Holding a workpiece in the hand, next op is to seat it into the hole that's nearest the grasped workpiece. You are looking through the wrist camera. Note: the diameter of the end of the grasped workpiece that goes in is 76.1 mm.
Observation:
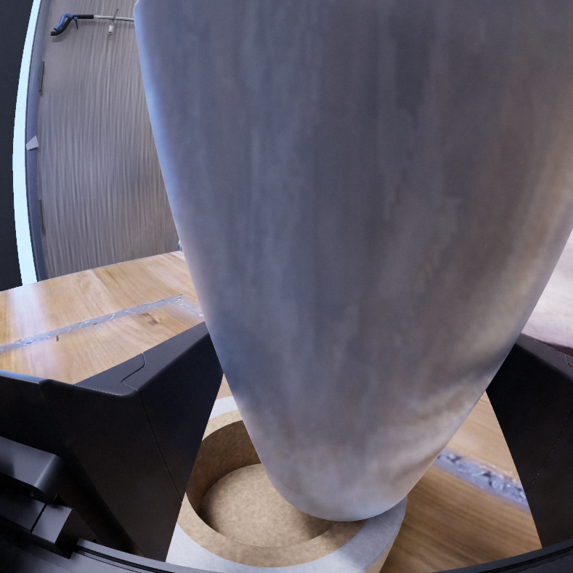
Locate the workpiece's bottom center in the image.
(343, 445)
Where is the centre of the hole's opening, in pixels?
(270, 472)
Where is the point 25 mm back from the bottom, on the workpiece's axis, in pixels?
(347, 415)
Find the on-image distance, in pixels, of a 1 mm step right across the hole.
2.3
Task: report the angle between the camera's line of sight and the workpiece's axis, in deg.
29
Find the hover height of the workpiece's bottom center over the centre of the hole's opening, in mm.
11.9
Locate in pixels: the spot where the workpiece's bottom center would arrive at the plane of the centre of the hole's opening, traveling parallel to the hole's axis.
(340, 463)
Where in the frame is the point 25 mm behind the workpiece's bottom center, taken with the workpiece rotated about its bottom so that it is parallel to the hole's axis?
(349, 402)
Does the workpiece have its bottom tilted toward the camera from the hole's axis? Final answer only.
No
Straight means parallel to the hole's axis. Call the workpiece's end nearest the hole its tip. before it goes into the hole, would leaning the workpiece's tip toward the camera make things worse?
no
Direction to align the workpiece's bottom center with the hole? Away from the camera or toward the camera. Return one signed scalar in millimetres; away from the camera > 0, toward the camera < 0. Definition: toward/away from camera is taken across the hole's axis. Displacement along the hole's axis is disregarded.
-8.4
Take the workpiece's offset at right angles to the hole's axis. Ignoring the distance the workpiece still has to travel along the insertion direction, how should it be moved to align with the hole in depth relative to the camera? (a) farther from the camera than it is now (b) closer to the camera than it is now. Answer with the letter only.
b
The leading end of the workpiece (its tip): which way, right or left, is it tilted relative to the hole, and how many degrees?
Right, 3°
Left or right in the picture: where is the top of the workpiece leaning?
Left
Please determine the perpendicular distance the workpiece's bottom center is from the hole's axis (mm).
32.3
